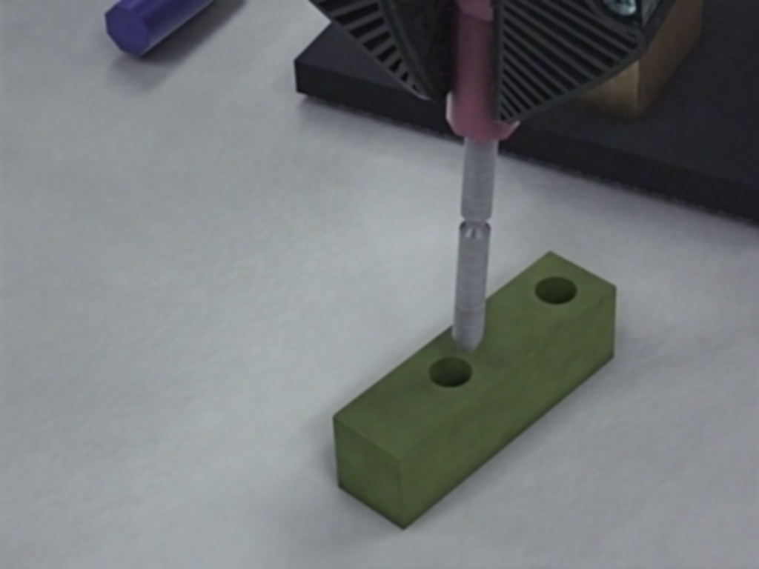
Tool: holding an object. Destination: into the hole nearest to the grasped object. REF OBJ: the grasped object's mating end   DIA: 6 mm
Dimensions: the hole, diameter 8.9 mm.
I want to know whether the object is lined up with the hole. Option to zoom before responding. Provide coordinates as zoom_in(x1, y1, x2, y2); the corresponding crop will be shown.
zoom_in(380, 210, 590, 420)
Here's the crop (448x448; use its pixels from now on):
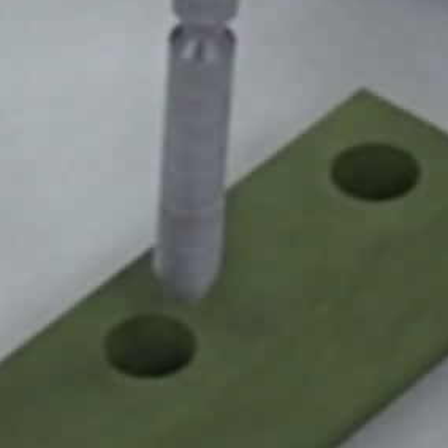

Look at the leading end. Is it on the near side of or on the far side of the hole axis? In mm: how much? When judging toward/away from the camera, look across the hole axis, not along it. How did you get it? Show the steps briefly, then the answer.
Leading end at [184, 294], hole at [149, 346]
Gap along the axis ≈ 6.7 mm
Pushed straight in, it lands at [185, 347]
Its miss has a component of 1.6 px to the near side
Scale that way ≈ 7.3 px/mm
Offset = 1.6 / 7.3 = 0.2 mm
Final answer: Near side, 0.2 mm

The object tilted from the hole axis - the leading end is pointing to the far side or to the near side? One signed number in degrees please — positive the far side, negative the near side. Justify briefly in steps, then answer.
If it were straight, the object would be seen about 48° from end-on
It's seen about 47° from end-on
Its rear end leans 48 - 47 = 1° to the near side, so its leading end points to the far side
Final answer: +1

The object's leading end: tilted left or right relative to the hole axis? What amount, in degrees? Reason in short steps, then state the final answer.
Leading end at [184, 294]
30 mm back along its center line: [202, 44]
If it were straight, that would be at [178, 41]
The difference has a component of 24.1 px right
At about 11.42 px/mm, that's 24.1 / 11.42 = 2.1 mm
Its rear end leans asin(2.1 / 30) = 4° that way, so its leading end points left
Final answer: Left, 4 degrees

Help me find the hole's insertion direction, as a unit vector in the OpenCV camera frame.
[0.05, 0.76, 0.65]

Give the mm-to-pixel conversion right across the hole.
10.7

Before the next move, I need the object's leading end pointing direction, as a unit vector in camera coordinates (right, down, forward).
[-0.02, 0.75, 0.66]
